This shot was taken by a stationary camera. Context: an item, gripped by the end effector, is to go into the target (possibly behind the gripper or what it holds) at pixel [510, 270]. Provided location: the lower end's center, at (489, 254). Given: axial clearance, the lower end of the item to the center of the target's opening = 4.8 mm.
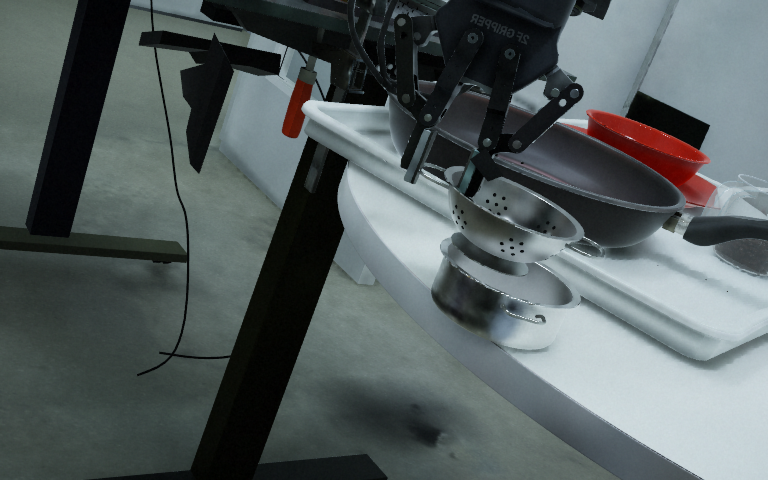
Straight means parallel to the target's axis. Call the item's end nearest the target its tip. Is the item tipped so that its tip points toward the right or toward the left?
Its tip points toward the left.

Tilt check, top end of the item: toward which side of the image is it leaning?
Right

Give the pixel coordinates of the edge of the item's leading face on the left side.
(451, 236)

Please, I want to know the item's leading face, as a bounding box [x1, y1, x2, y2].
[451, 233, 527, 276]

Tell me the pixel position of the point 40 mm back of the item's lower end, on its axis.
(514, 202)

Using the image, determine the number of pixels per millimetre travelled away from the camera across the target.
0.4

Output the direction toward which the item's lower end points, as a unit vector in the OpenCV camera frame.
[-0.38, 0.86, 0.33]

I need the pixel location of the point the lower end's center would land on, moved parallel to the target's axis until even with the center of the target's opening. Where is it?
(486, 260)

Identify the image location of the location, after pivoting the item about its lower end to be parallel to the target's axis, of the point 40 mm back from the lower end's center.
(511, 200)

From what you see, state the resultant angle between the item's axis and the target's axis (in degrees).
3°
